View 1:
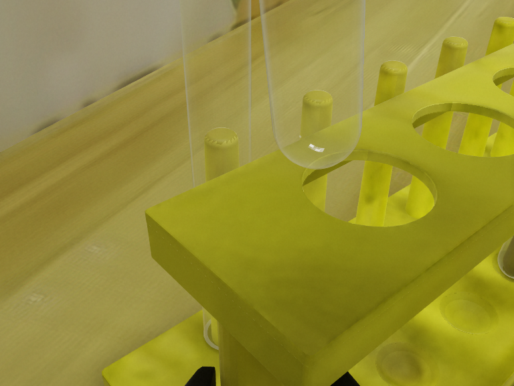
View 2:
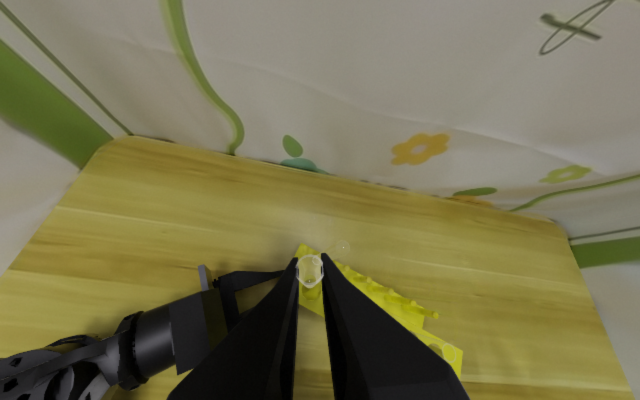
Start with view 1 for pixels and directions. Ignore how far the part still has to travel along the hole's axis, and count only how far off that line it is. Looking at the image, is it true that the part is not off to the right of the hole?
Yes

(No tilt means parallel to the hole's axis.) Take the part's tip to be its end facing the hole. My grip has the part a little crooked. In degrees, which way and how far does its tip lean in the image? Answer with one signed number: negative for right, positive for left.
-4.6°

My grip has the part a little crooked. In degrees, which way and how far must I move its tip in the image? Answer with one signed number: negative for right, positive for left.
4.6°

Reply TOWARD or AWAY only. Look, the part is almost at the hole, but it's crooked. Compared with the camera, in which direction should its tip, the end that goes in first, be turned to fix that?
TOWARD

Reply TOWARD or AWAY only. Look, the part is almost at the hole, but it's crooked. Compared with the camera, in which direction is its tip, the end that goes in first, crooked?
AWAY
